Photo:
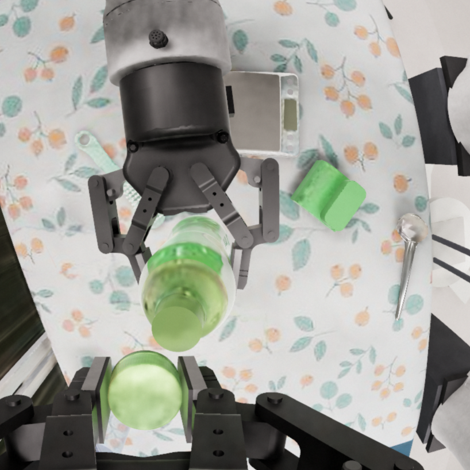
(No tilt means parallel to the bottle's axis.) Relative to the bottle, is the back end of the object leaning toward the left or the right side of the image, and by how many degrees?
Toward the right side, 7.8 degrees

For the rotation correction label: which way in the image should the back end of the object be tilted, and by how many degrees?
Left, 7.8°

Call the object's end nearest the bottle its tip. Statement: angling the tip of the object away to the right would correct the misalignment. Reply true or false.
true

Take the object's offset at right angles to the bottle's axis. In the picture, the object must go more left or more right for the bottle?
More right

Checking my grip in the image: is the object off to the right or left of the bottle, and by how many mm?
Left, 6 mm

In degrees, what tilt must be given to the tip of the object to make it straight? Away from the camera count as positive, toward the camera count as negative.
-15.4°

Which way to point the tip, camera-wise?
Toward the camera.

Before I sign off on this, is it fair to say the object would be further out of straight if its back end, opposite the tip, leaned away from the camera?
No

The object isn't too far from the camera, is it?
Yes, it is.
